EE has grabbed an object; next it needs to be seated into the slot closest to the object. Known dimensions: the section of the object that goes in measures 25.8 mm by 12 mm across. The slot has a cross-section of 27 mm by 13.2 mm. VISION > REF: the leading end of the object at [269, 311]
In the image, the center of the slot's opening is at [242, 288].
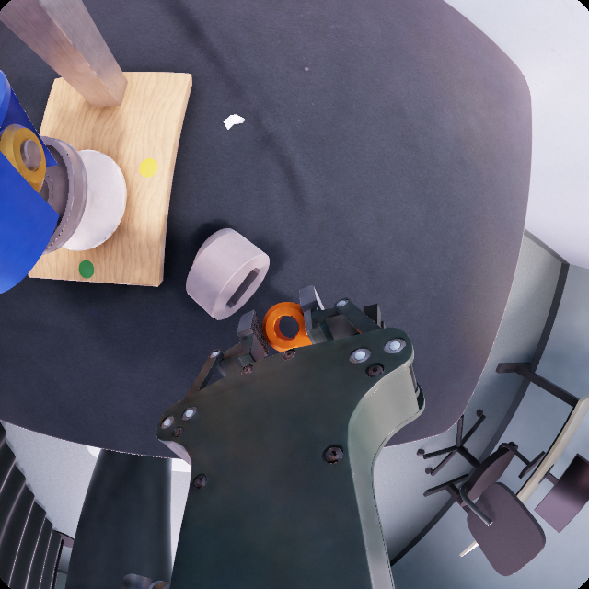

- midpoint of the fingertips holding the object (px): [283, 316]
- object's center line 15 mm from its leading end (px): [291, 329]
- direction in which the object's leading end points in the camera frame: [-0.78, -0.60, 0.16]
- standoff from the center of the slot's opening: 19.0 mm
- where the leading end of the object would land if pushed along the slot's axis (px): [243, 289]
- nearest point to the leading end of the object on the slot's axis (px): [269, 310]

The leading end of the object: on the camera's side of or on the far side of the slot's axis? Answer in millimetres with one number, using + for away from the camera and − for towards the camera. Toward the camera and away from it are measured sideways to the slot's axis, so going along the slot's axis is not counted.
1.5

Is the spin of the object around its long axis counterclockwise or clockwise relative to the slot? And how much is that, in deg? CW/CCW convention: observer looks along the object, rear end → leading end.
2.7° counterclockwise

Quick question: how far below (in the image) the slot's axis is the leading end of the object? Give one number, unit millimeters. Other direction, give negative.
0.3
